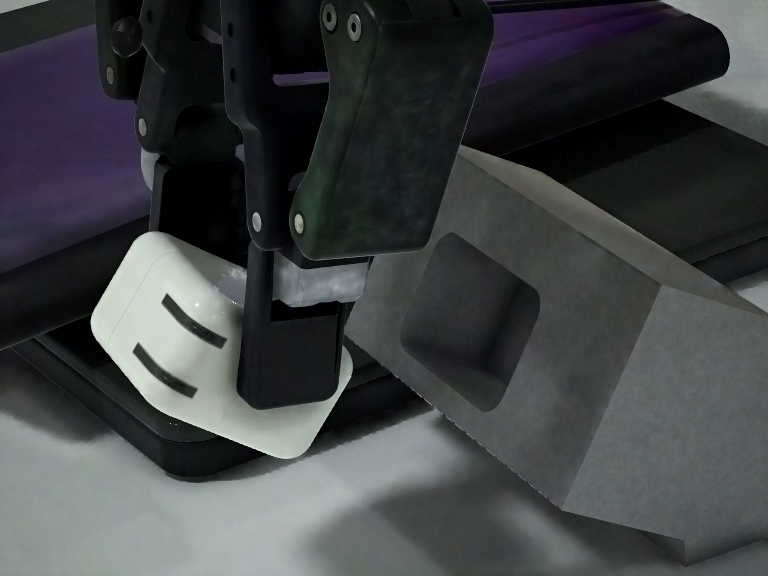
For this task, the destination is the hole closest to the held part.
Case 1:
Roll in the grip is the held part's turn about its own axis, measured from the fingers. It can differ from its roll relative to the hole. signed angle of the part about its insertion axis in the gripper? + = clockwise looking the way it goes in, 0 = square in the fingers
+3°
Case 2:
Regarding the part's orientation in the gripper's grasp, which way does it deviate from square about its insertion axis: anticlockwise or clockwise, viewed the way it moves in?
Clockwise
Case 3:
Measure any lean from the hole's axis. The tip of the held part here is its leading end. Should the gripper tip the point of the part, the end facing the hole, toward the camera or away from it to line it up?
Toward the camera
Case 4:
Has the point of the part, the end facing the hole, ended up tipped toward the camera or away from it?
Away from it
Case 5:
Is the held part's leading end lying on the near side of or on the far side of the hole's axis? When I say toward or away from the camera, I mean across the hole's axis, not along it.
far side
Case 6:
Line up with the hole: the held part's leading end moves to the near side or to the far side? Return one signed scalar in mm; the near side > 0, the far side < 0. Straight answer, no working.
9
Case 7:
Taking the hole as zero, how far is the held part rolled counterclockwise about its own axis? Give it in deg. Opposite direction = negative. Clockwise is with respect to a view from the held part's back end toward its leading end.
-4
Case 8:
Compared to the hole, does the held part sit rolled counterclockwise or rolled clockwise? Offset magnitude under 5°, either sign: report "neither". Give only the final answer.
neither
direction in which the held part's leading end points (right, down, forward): [0.74, 0.34, 0.58]
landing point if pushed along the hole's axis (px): (421, 409)
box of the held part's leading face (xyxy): [236, 294, 363, 462]
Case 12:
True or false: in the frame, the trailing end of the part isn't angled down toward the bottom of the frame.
True
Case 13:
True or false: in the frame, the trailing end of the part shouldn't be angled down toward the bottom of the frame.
False
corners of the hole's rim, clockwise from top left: (444, 225), (547, 296), (492, 420), (393, 342)
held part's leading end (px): (298, 376)
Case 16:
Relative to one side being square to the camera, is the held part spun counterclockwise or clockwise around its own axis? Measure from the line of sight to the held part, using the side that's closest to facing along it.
clockwise
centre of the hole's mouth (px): (467, 320)
